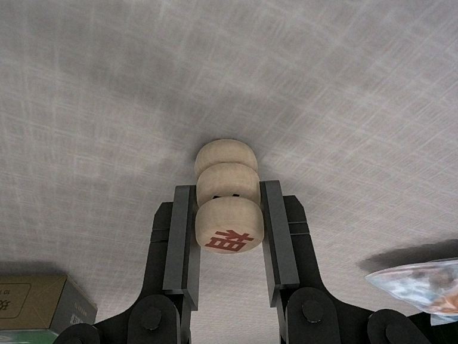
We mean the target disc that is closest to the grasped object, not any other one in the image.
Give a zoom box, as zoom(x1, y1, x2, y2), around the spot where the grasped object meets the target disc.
zoom(160, 160, 290, 290)
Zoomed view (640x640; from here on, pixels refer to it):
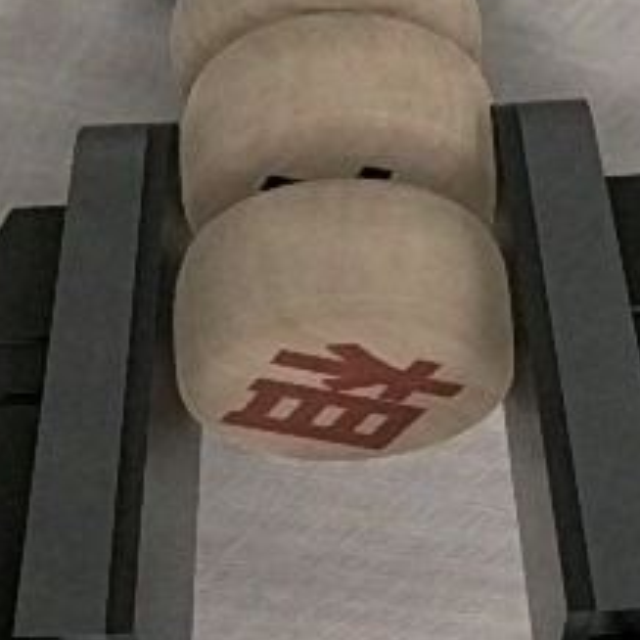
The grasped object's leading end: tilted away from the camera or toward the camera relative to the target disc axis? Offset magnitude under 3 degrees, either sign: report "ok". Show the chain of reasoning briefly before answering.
Leading end at (340, 261)
10 mm back along its center line: (346, 385)
If it were straight, that would be at (346, 386)
The difference has a component of 1.1 px toward the camera
At about 6.53 px/mm, that's 1.1 / 6.53 = 0.2 mm
Its back end leans asin(0.2 / 10) = 1° that way, so its leading end points away from the camera
So: ok
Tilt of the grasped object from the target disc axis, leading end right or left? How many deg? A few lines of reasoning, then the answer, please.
Leading end at (340, 261)
10 mm back along its center line: (346, 385)
If it were straight, that would be at (346, 386)
The difference has a component of 0.1 px right
At about 14.46 px/mm, that's 0.1 / 14.46 = 0.0 mm
Its back end leans asin(0.0 / 10) = 0° that way
So: 0 degrees
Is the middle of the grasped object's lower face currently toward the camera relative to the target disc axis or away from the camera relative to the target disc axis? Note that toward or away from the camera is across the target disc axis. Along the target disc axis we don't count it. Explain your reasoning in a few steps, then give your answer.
Leading end at (340, 261), target disc at (343, 219)
Gap along the axis ≈ 2.1 mm
Pushed straight on, it lands at (339, 237)
Its miss has a component of 17.9 px away from the camera
Scale that way ≈ 7.28 px/mm
Offset = 17.9 / 7.28 = 2.5 mm
So: Away
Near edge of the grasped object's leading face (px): (336, 168)
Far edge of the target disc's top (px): (347, 298)
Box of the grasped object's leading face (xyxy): [181, 169, 499, 340]
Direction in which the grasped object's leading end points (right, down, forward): [-0.04, -0.76, 0.64]
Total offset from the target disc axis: 2.5 mm
